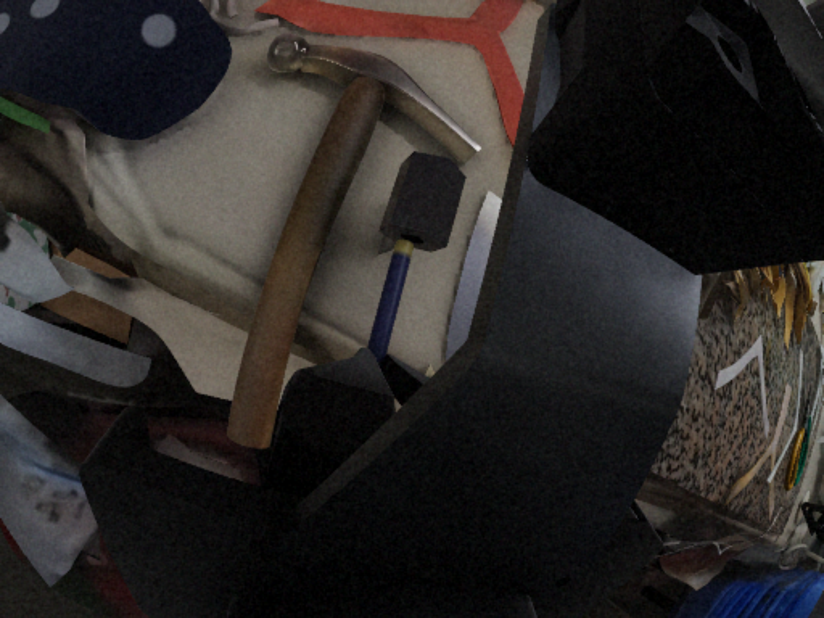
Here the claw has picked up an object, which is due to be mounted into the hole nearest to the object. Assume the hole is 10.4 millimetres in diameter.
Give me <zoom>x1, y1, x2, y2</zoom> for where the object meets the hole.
<zoom>350, 150, 520, 320</zoom>
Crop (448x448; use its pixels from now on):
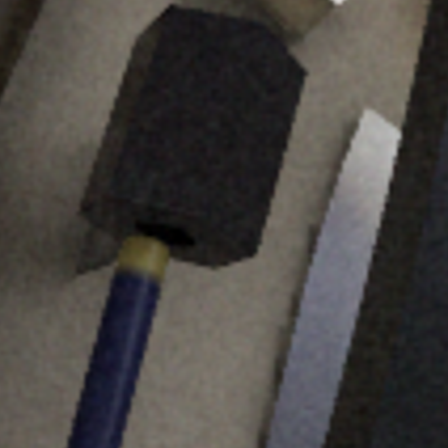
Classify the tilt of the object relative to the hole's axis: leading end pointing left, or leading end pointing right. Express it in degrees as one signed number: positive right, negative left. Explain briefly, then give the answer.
Leading end at (147, 244)
30 mm back along its center line: (100, 419)
If it were straight, that would be at (93, 422)
The difference has a component of 6.1 px right
At about 6.51 px/mm, that's 6.1 / 6.51 = 0.9 mm
Its rear end leans asin(0.9 / 30) = 2° that way, so its leading end points left
Final answer: -2
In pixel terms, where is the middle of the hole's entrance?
(165, 234)
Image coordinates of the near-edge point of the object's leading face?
(150, 234)
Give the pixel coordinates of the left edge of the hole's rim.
(134, 225)
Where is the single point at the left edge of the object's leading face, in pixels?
(123, 237)
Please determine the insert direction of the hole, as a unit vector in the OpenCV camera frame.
[0.28, -0.95, 0.12]
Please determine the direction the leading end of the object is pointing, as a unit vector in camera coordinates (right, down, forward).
[0.23, -0.94, 0.25]
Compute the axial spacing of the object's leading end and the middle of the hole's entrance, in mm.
3.2
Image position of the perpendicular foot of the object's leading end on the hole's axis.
(159, 252)
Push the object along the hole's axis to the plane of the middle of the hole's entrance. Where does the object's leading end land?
(153, 226)
